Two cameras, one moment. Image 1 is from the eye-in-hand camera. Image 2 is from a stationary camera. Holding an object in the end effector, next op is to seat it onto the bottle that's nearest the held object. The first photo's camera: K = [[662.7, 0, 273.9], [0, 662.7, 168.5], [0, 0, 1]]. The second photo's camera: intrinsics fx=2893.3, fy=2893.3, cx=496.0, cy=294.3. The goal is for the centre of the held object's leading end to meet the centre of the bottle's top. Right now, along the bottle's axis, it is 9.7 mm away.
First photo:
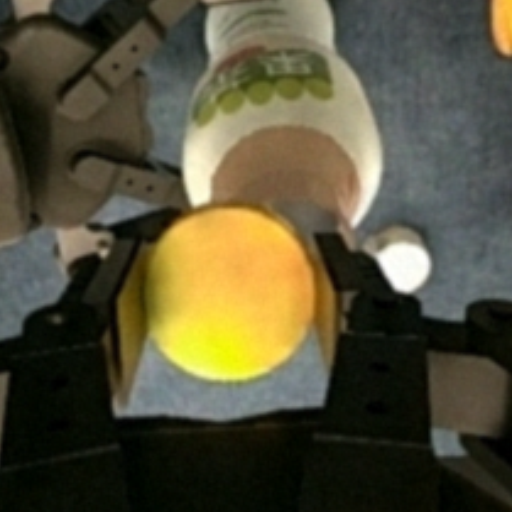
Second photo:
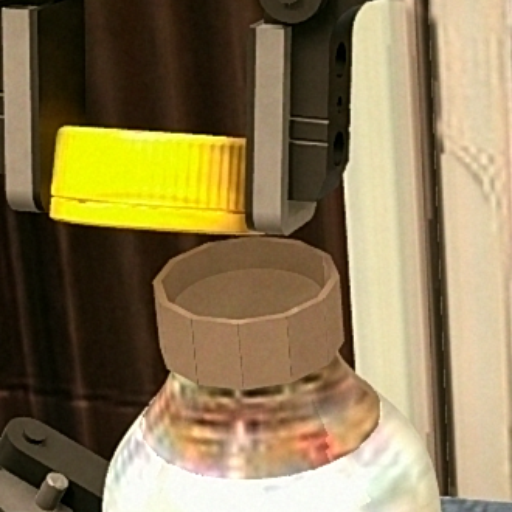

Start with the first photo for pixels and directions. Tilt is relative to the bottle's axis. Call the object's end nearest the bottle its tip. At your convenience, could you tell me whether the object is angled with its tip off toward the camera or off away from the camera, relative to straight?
Away

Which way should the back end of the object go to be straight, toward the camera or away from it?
Away from the camera, by 26°.

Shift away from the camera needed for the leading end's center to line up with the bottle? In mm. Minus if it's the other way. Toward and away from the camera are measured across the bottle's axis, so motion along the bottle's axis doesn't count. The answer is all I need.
-0.2

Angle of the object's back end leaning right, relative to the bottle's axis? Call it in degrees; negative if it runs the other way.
1

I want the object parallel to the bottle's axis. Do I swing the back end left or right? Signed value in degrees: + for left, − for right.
1
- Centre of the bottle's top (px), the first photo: [291, 251]
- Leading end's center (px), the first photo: [230, 279]
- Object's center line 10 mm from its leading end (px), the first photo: [229, 287]
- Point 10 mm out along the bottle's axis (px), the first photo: [294, 274]
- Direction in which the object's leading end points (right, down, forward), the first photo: [-0.05, -0.03, 1.00]
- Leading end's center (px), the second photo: [159, 226]
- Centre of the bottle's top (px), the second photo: [246, 278]
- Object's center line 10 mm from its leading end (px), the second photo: [163, 171]
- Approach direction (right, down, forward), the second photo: [0.04, 0.88, 0.48]
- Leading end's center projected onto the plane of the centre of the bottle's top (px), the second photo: [164, 273]
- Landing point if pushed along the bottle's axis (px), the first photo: [230, 255]

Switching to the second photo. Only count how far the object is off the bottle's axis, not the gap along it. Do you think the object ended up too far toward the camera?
No

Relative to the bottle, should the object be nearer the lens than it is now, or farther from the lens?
Nearer
